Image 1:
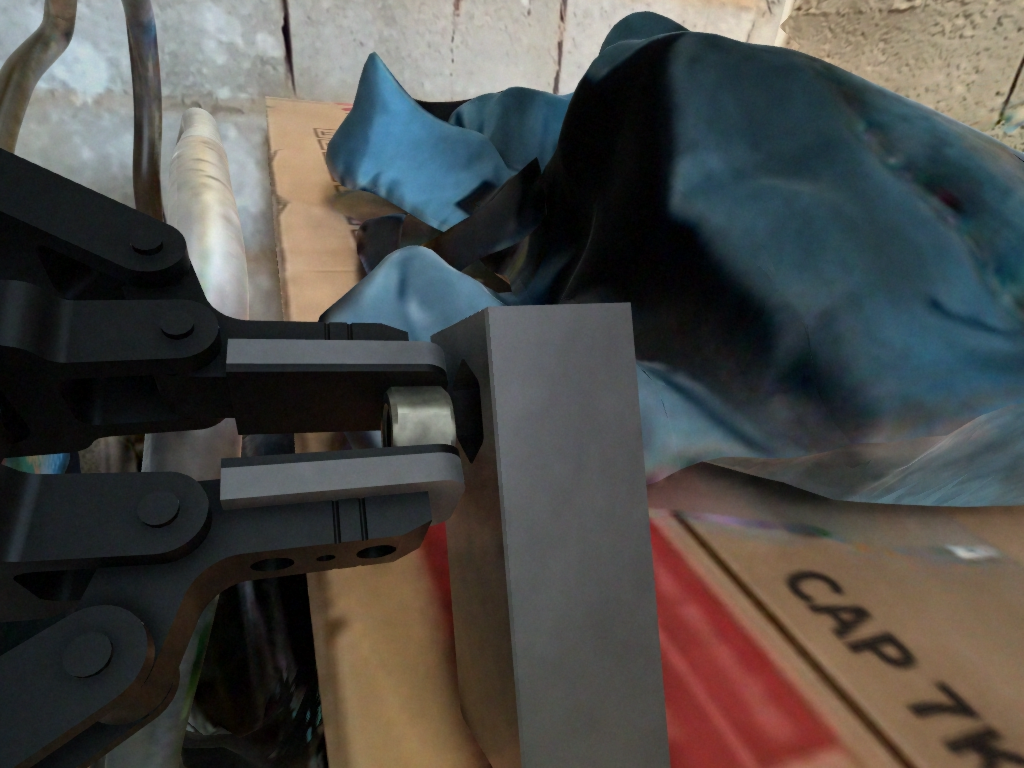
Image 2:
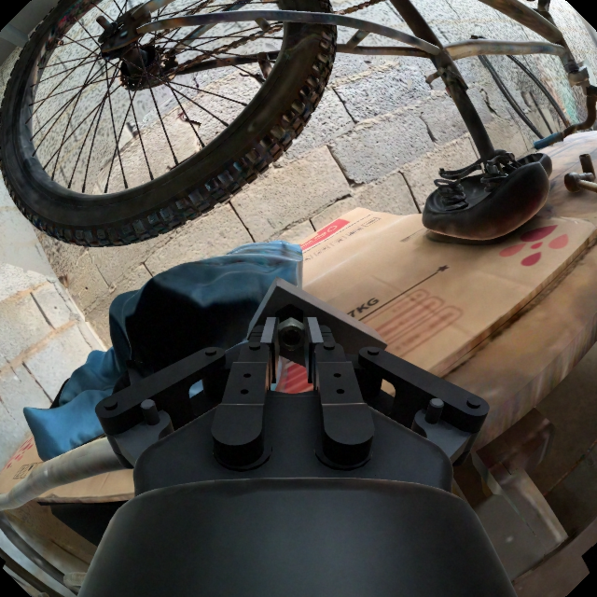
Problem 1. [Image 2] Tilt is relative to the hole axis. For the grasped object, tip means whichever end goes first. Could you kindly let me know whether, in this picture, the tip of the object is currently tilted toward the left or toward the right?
The tip is tilted toward the right.
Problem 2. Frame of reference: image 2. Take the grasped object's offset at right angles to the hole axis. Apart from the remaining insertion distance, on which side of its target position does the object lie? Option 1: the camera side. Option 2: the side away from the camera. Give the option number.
2
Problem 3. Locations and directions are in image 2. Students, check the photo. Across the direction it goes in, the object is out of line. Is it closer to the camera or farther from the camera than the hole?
Farther
